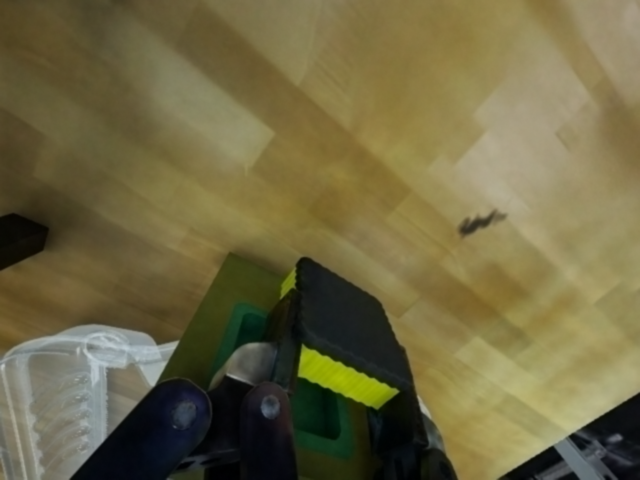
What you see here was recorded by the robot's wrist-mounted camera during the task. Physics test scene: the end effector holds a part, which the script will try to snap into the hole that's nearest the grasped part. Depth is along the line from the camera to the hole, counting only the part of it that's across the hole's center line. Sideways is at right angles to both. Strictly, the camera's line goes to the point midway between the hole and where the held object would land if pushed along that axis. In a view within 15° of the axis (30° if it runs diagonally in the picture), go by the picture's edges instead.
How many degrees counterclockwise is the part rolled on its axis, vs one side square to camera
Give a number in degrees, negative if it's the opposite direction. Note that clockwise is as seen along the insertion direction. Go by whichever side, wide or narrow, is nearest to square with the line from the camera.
+35
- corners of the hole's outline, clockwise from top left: (244, 309), (329, 344), (342, 443), (216, 404)
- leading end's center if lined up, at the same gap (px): (311, 334)
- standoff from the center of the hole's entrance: 22.0 mm
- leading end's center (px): (325, 339)
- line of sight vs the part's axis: 57°
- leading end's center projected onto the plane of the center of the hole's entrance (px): (301, 371)
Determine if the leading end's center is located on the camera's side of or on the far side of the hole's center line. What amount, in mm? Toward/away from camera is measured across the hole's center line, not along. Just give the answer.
far side, 4.2 mm
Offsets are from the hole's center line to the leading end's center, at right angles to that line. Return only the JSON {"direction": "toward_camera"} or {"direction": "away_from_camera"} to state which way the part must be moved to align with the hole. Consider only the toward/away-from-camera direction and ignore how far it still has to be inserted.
{"direction": "toward_camera"}
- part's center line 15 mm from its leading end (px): (346, 317)
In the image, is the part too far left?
No
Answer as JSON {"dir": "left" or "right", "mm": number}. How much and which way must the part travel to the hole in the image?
{"dir": "left", "mm": 6.2}
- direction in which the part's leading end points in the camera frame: [-0.59, 0.74, 0.31]
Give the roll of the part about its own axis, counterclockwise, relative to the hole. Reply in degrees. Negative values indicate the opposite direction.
+1
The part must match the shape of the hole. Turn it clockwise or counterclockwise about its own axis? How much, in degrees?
clockwise, 1°
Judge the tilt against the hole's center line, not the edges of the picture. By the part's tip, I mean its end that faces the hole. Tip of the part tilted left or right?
Left
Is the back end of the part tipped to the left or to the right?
right
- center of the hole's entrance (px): (287, 367)
